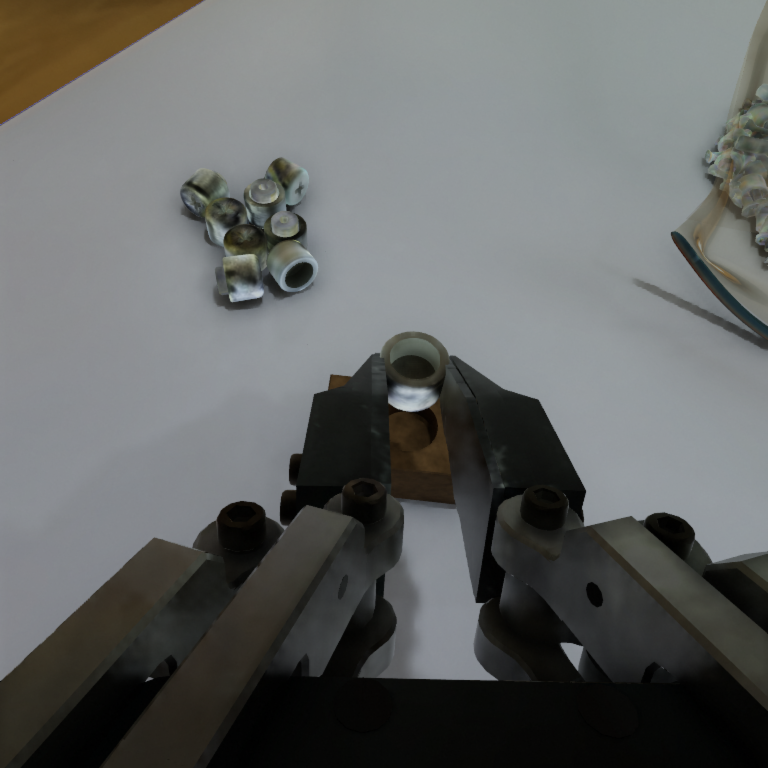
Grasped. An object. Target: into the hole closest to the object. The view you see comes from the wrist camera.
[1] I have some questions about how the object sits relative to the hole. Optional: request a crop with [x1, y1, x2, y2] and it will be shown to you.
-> [280, 290, 500, 510]
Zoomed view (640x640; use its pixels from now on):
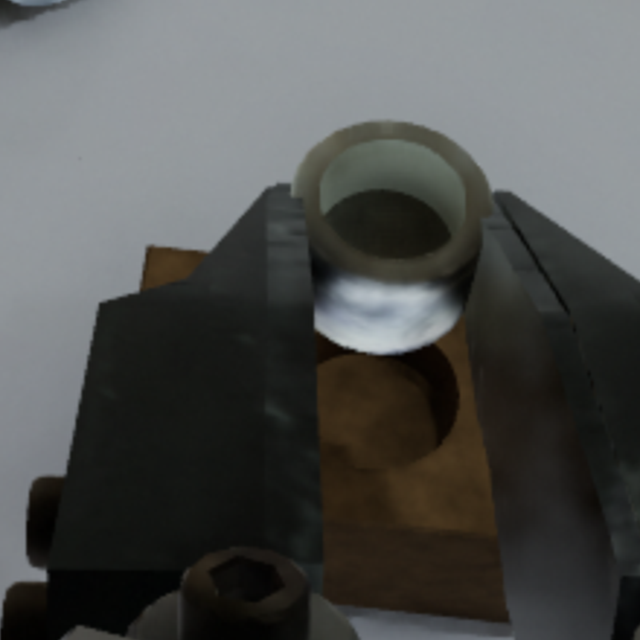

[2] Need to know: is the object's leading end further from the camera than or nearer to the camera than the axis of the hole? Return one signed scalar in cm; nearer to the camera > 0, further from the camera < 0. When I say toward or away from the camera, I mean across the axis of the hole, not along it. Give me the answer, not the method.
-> 0.53

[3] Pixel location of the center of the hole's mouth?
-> x=373, y=391

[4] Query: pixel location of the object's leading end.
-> x=377, y=283

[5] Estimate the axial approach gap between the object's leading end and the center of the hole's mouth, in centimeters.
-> 2.67 cm

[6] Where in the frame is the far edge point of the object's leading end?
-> x=393, y=210

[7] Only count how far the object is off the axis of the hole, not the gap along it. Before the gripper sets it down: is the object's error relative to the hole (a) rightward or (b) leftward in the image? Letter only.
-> b

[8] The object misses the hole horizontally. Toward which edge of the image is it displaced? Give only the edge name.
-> left

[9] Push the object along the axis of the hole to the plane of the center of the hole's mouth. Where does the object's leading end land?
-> x=347, y=437

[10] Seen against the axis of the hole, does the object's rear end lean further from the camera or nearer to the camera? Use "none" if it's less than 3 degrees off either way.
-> none

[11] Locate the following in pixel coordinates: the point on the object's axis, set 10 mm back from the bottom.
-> x=390, y=210
